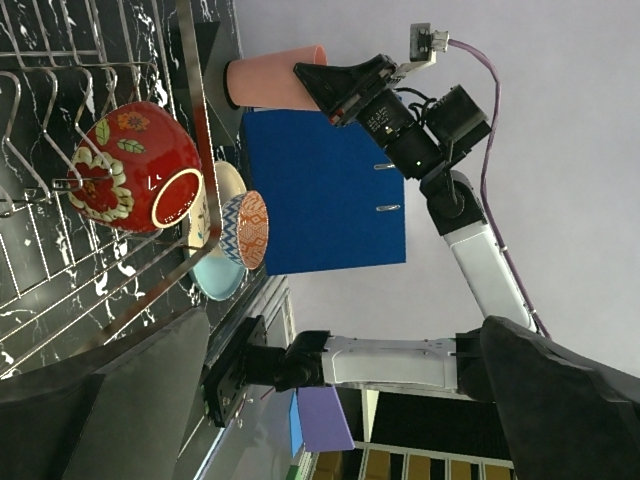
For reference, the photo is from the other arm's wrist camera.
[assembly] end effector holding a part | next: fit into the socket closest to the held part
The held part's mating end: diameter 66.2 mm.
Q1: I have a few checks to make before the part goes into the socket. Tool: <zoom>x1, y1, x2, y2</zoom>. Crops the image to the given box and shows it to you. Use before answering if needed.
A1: <zoom>210, 30, 320, 140</zoom>
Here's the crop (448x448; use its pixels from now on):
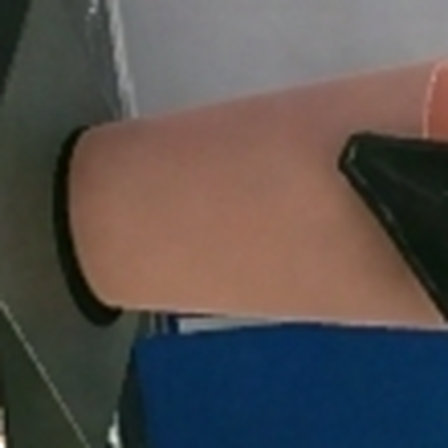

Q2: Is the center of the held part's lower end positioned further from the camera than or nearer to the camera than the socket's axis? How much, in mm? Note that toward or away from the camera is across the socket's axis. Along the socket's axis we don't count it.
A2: Unclear from this view: probably between 3.0 mm nearer and 12.0 mm further. I'd look again from closer, or from another side.
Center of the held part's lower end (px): (102, 218)
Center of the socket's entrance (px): (94, 228)
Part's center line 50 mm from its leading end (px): (235, 210)
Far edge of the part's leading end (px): (135, 216)
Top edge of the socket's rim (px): (83, 126)
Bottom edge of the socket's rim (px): (105, 327)
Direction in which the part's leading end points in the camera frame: [-0.97, -0.03, 0.24]
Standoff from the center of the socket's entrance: 0.7 mm
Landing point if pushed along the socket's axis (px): (100, 218)
